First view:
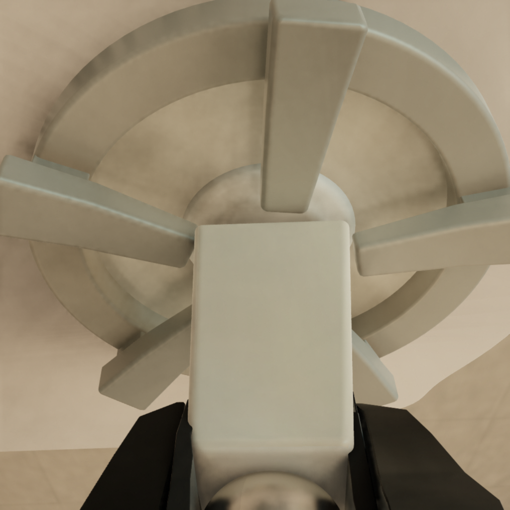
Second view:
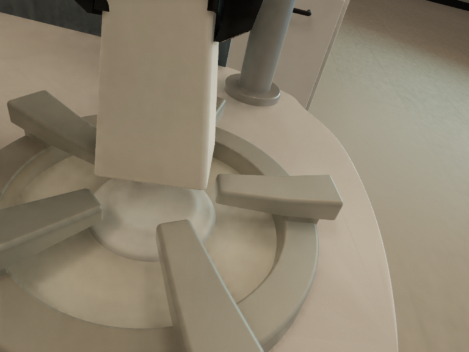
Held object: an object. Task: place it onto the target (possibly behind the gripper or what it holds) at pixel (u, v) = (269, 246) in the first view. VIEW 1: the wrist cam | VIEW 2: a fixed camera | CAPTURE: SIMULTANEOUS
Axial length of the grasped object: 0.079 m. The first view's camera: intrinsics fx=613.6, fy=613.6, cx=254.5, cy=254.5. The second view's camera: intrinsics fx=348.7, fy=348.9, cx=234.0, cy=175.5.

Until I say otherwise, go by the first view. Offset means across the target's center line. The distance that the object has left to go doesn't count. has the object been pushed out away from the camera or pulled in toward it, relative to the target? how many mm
pulled in toward the camera, 4.5 mm
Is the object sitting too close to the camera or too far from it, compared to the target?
Too close
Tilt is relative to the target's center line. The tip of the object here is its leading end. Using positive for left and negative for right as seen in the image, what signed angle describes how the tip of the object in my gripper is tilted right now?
-3°
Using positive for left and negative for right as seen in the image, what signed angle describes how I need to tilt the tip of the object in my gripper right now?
3°
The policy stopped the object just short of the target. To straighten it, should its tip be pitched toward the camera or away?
Its tip should be pitched toward the camera.
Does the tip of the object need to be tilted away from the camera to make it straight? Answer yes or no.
no
